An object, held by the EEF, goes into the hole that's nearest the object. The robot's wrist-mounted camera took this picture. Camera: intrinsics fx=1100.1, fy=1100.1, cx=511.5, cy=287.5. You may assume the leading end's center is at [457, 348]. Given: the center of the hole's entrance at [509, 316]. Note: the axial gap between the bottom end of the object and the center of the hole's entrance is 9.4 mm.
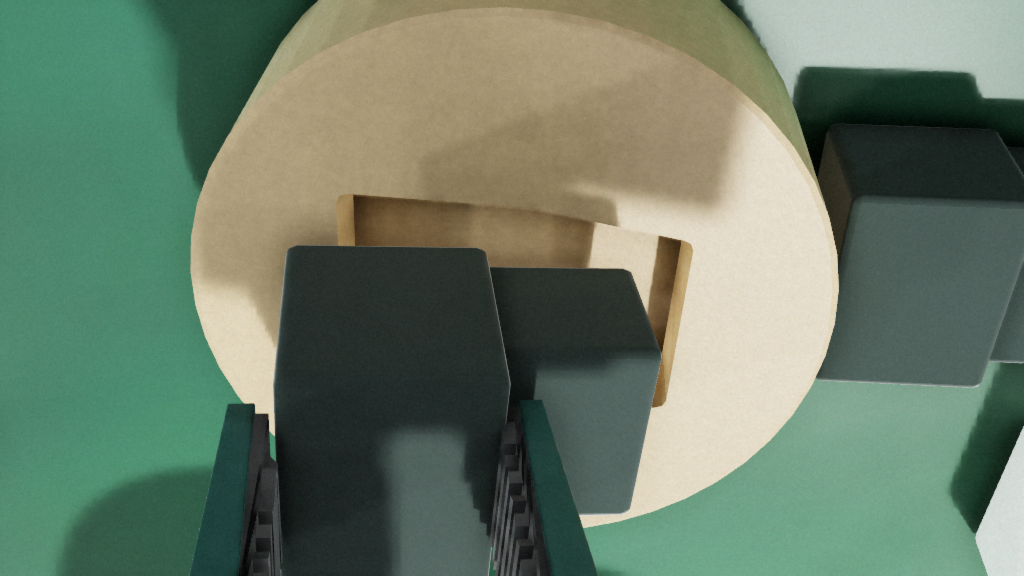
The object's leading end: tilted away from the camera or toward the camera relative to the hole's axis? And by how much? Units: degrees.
3° away
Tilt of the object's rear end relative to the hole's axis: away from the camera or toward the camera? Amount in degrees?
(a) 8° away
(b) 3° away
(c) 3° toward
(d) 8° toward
c
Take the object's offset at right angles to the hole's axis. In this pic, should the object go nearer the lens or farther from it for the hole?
Nearer
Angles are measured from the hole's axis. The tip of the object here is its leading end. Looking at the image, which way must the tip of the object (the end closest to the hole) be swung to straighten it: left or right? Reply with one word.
right
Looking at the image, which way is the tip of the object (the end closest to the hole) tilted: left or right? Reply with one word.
left
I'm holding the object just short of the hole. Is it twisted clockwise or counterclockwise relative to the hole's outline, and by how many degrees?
Clockwise, 2 degrees.
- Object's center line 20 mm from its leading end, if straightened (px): [445, 421]
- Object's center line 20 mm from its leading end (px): [465, 418]
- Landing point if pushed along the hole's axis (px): [462, 317]
